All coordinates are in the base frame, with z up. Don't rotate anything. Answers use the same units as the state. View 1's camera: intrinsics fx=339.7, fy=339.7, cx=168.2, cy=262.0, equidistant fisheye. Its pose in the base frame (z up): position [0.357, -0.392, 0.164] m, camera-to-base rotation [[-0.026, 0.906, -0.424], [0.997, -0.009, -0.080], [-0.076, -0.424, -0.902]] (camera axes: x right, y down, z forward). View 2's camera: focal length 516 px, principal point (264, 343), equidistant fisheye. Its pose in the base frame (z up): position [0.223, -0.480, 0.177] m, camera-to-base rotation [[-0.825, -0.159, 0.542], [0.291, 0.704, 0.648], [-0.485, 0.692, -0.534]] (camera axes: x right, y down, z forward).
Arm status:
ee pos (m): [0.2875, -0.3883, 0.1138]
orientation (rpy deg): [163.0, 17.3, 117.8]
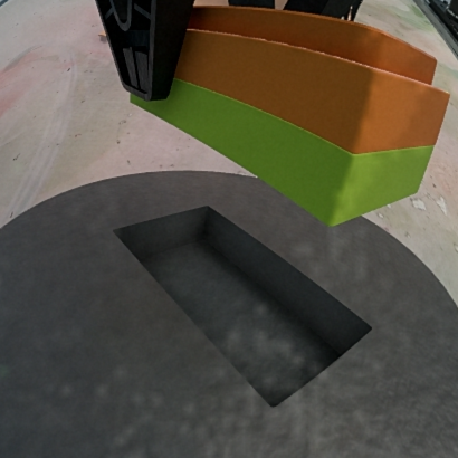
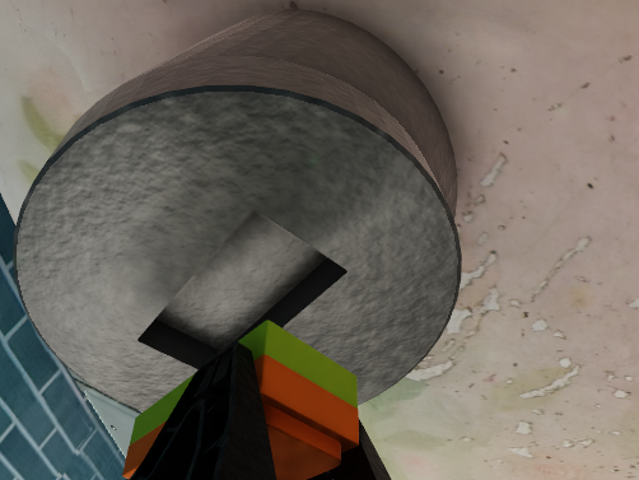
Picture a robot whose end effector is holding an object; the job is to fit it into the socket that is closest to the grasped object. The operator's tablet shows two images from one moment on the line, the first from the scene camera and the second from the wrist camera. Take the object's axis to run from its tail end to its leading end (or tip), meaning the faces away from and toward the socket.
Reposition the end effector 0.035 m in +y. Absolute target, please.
[0.2875, -0.3533, 0.1138]

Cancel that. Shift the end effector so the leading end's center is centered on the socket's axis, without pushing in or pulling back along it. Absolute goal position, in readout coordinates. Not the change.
[0.2889, -0.3890, 0.1147]
